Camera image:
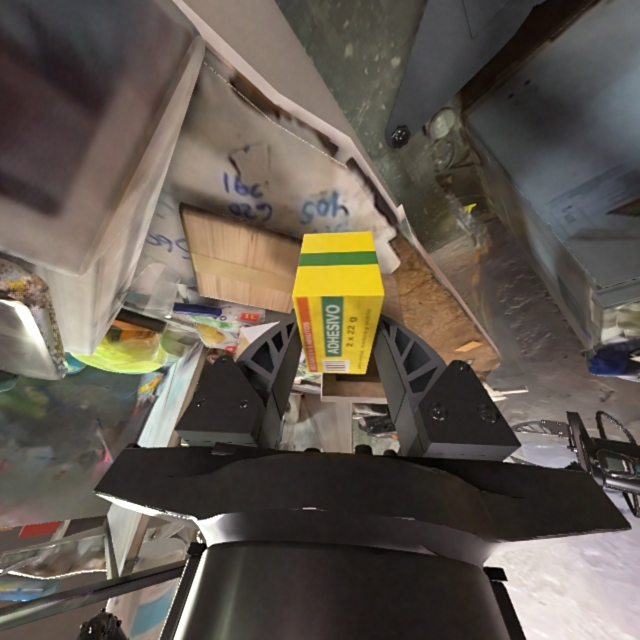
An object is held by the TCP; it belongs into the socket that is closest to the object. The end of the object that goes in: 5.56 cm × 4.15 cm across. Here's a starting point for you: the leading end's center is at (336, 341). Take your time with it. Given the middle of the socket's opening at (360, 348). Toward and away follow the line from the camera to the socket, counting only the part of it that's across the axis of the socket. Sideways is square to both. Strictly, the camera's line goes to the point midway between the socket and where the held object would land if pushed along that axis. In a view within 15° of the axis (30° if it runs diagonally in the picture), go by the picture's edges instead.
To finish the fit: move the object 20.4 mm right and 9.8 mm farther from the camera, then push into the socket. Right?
No. Tilt the object's rear end 9° right and 6° closer to the camera, pivoting on its leading end. Then make that move, and push it straight in.
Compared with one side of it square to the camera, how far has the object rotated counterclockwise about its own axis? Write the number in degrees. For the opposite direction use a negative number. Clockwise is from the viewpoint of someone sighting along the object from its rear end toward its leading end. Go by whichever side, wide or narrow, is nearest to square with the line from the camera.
-1
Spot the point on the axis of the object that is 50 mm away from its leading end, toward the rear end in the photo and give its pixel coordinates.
(335, 296)
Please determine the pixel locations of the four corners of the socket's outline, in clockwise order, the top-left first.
(335, 319), (381, 321), (389, 383), (335, 381)
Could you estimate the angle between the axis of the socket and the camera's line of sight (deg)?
26°
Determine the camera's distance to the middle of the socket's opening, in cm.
19.1 cm
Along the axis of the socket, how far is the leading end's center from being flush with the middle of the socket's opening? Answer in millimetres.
16.7 mm
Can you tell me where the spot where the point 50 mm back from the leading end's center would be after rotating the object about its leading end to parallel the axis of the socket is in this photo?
(345, 306)
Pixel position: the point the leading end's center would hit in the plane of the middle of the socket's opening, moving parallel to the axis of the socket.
(334, 349)
